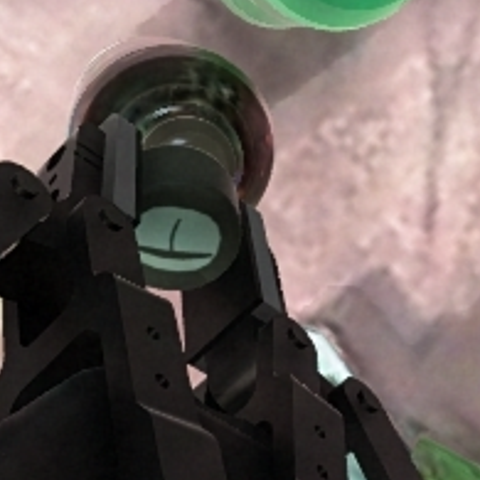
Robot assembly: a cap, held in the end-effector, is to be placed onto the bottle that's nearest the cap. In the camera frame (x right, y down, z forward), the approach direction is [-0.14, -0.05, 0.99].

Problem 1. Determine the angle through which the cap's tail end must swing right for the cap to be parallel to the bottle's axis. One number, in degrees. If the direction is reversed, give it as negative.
+3
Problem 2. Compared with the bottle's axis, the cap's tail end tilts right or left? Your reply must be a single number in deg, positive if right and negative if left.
-3
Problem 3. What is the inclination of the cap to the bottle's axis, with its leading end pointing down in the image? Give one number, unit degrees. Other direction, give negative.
-27
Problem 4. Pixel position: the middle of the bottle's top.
x=189, y=170
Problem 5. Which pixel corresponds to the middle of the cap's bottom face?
x=171, y=197
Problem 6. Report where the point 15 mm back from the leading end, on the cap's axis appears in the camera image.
x=173, y=239
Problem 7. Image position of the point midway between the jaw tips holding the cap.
x=160, y=205
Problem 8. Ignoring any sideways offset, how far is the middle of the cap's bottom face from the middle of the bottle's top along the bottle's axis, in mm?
Hard to tell when looking along the axis: about 16 to 42 mm. A side view would help.
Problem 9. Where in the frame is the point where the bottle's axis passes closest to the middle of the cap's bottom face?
x=206, y=187
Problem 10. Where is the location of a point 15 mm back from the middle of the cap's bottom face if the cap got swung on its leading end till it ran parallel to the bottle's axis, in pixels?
x=178, y=207
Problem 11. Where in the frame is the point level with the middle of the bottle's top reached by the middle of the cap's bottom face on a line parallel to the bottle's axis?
x=160, y=178
